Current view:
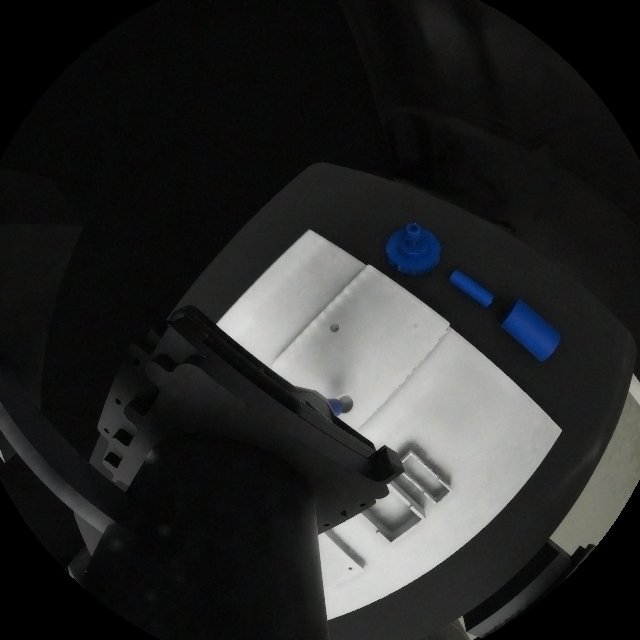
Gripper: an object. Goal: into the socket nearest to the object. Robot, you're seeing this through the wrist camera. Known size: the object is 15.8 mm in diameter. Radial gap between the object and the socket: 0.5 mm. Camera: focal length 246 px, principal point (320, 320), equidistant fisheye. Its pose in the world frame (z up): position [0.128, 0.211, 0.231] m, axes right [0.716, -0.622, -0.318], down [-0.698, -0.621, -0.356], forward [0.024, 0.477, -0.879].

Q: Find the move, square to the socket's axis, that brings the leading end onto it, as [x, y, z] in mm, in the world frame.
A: [5.4, 0.6, 0.0]

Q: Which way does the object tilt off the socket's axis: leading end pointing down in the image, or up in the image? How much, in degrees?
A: Hard to tell from this view: probably between 40° up and 17° down. A closer look or another angle would help.

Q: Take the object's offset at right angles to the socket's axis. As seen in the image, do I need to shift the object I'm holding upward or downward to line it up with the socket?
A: upward

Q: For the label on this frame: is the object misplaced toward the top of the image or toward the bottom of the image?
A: Bottom

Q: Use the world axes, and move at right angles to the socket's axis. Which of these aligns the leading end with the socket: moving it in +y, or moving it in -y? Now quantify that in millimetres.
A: 0.6 mm +y

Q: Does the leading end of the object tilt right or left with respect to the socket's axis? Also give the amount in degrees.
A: Can't tell exactly from this view: somewhere between 20° left and 37° right. I'd look again from closer, or from another side.

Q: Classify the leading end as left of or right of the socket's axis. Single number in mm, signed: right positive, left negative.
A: -3.7

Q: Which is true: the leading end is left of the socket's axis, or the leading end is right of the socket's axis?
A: left

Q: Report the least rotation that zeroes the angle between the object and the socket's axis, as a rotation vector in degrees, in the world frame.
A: [1, 9, 0]

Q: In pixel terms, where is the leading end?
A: (333, 407)

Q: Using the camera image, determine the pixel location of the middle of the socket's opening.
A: (343, 403)

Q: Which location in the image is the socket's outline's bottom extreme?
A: (343, 413)

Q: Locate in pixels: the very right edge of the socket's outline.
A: (353, 403)

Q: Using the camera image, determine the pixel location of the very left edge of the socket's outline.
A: (334, 404)

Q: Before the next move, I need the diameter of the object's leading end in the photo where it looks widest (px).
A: 19

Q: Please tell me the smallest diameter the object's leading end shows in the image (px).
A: 18

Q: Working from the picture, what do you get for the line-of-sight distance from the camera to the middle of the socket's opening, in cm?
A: 22.4 cm

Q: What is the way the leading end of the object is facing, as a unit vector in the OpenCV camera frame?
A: [0.44, 0.26, 0.86]

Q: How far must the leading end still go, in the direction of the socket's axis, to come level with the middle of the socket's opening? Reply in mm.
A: Unclear from nearly end-on: roughly 5 to 28 mm. A side view would help.

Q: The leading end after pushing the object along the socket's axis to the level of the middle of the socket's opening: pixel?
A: (339, 408)
